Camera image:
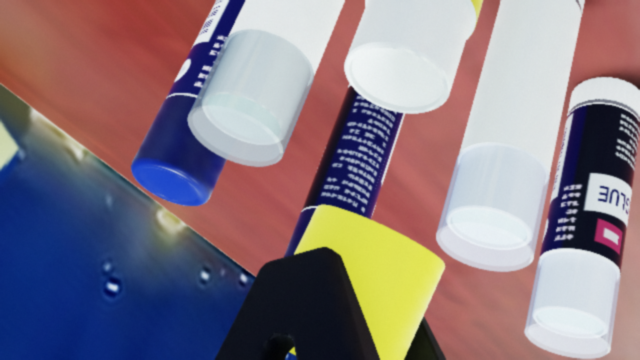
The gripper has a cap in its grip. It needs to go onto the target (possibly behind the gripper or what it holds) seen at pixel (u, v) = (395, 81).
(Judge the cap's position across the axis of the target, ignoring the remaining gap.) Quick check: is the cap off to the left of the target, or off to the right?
It's off to the right.
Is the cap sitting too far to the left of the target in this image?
No
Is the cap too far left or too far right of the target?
right
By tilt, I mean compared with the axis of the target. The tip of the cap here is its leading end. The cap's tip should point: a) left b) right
a
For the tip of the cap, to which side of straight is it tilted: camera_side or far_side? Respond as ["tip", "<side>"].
["tip", "camera_side"]
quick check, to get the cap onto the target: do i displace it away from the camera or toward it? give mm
away from the camera, 2 mm
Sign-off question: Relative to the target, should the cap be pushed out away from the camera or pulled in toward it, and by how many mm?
Out away from the camera, 2 mm
